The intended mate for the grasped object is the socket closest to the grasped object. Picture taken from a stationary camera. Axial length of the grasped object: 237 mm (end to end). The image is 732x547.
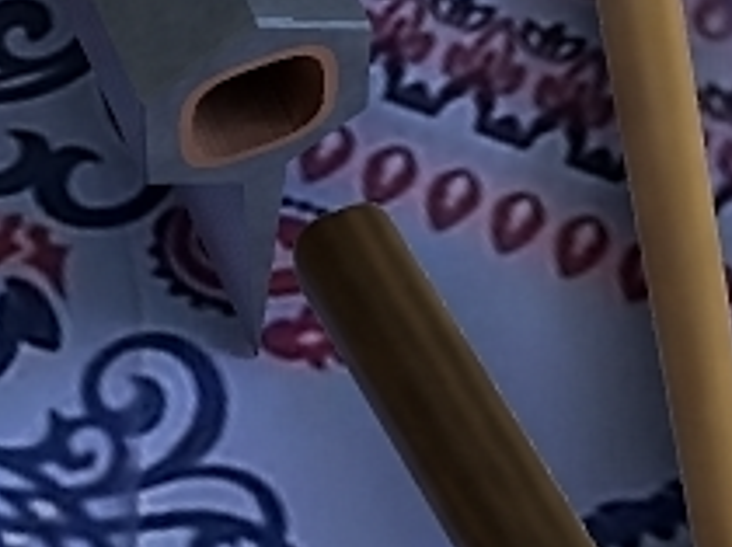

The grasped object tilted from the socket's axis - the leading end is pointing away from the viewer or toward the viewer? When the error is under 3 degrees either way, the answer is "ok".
away
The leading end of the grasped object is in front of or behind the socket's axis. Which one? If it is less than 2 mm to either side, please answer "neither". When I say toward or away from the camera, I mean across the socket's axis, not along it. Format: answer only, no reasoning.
behind
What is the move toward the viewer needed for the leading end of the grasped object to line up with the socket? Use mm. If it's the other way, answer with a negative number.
4.4
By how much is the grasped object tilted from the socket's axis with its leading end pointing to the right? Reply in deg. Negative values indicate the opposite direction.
-4
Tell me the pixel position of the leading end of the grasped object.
[336, 239]
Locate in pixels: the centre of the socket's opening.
[258, 107]
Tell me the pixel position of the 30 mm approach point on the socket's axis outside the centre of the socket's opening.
[435, 470]
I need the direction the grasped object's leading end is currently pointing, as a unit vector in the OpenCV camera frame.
[-0.34, -0.71, 0.62]
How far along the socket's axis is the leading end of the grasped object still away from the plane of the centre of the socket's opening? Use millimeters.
9.4 mm
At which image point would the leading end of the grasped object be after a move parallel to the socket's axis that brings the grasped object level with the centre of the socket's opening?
[283, 131]
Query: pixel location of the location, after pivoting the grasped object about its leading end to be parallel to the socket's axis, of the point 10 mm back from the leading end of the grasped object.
[395, 358]
